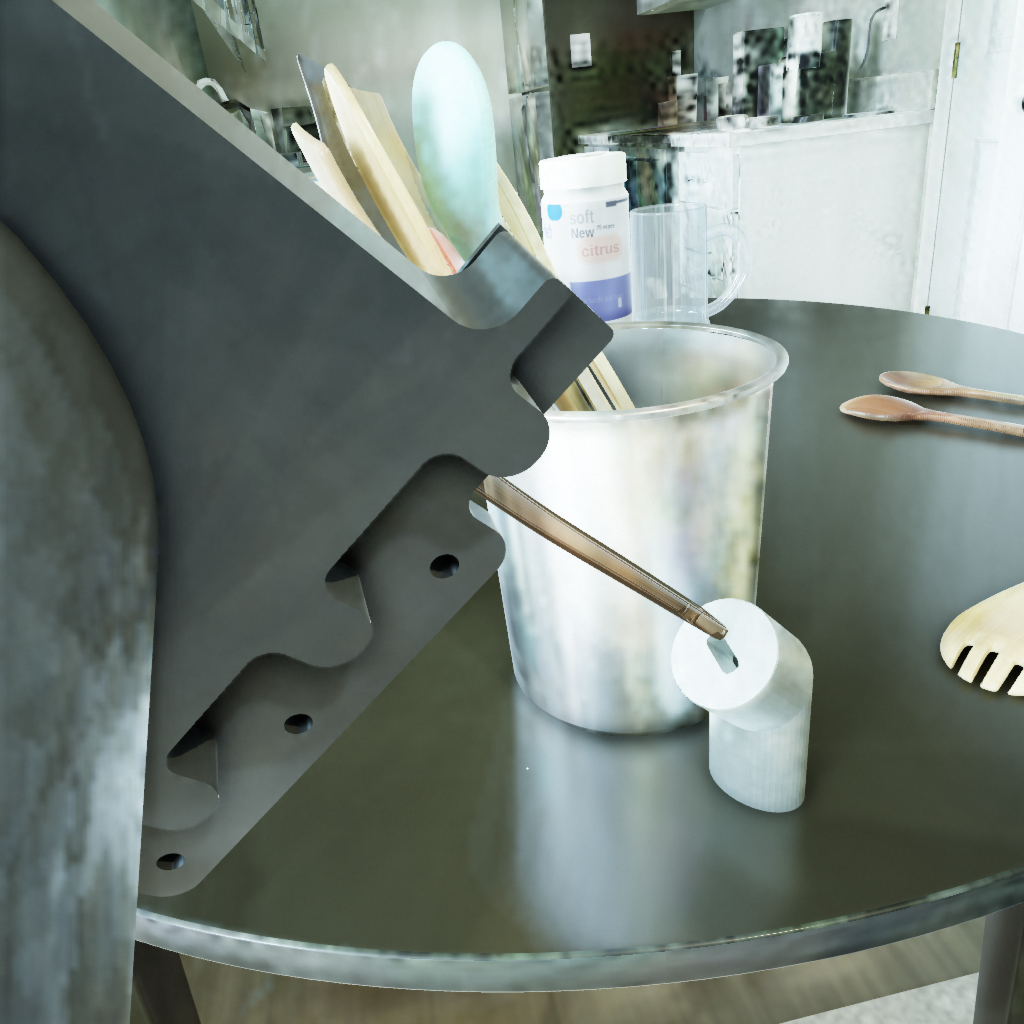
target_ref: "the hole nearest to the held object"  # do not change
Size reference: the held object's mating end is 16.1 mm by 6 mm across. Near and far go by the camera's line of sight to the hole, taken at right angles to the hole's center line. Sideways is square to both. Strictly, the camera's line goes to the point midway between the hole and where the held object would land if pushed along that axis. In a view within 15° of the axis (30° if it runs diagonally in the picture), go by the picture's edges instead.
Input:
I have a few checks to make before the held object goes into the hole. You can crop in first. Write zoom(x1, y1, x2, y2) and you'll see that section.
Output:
zoom(620, 560, 760, 700)
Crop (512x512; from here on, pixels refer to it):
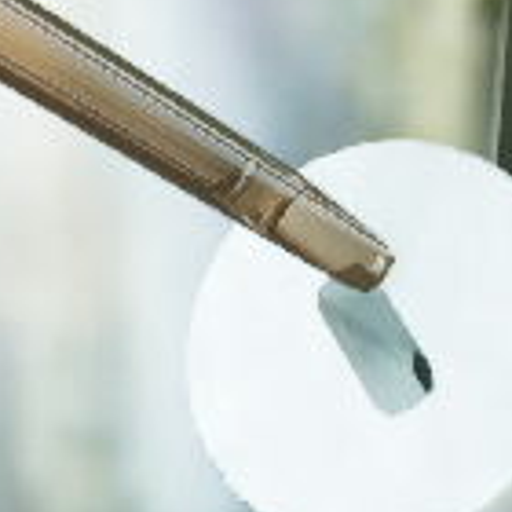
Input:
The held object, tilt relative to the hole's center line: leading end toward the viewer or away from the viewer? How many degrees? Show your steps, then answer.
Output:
Leading end at [332, 235]
50 mm back along its center line: [127, 107]
If it were straight, that would be at [85, 62]
The difference has a component of 57.2 px toward the viewer
At about 9.12 px/mm, that's 57.2 / 9.12 = 6.3 mm
Its back end leans asin(6.3 / 50) = 7° that way, so its leading end points away from the viewer
=> Away, 7 degrees
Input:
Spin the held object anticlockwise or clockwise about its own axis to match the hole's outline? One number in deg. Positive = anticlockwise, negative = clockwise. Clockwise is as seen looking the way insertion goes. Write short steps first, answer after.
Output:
Across its leading end, its midline runs from [315, 256] to [348, 214]
Matched to the hole, that would run from [310, 250] to [353, 220]
So it's rolled about 17° anticlockwise
=> -17
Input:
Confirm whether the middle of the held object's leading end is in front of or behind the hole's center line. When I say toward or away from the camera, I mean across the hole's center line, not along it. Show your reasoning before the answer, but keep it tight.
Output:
Leading end at [332, 235], hole at [373, 338]
Gap along the axis ≈ 2.4 mm
Pushed straight in, it lands at [342, 242]
Its miss has a component of 79.9 px away from the viewer
Scale that way ≈ 8.86 px/mm
Offset = 79.9 / 8.86 = 9.0 mm
=> Behind
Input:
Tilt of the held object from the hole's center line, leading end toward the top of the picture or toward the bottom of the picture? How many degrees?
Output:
Up, 1 degree
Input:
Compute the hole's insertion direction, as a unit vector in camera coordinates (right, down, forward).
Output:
[0.61, 0.41, 0.68]
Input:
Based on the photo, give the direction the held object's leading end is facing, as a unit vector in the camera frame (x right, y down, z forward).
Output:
[0.55, 0.33, 0.77]
